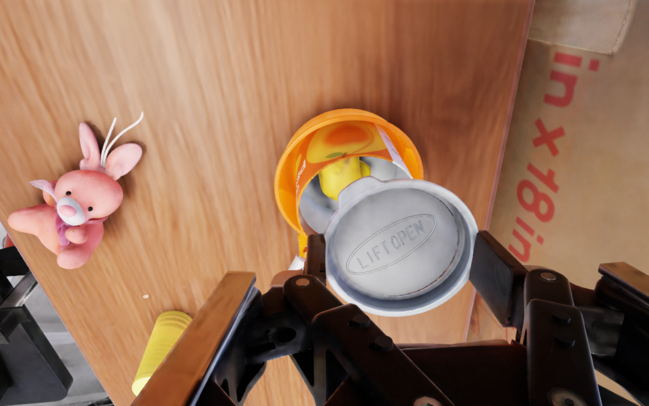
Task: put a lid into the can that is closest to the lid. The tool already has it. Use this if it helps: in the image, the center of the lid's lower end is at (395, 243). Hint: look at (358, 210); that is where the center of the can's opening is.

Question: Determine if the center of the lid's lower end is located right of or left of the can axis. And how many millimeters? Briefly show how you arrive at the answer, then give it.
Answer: Leading end at (395, 243), can at (358, 210)
Gap along the axis ≈ 34.8 mm
Pushed straight in, it lands at (380, 201)
Its miss has a component of 23.3 px right
Scale that way ≈ 1.94 px/mm
Offset = 23.3 / 1.94 = 12.0 mm
=> Right, 12.0 mm

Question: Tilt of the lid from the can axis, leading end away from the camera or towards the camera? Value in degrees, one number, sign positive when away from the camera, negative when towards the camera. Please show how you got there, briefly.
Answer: If it were straight, the lid would be seen about 41° from end-on
It's seen about 32° from end-on
Its back end leans 41 - 32 = 9° towards the camera, so its leading end points away from the camera
=> 9
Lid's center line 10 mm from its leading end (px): (400, 255)
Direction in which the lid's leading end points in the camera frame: [-0.01, -0.40, 0.92]
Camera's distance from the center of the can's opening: 20.2 cm
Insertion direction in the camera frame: [-0.07, -0.53, 0.85]
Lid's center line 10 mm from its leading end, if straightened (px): (401, 258)
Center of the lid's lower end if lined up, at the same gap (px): (369, 252)
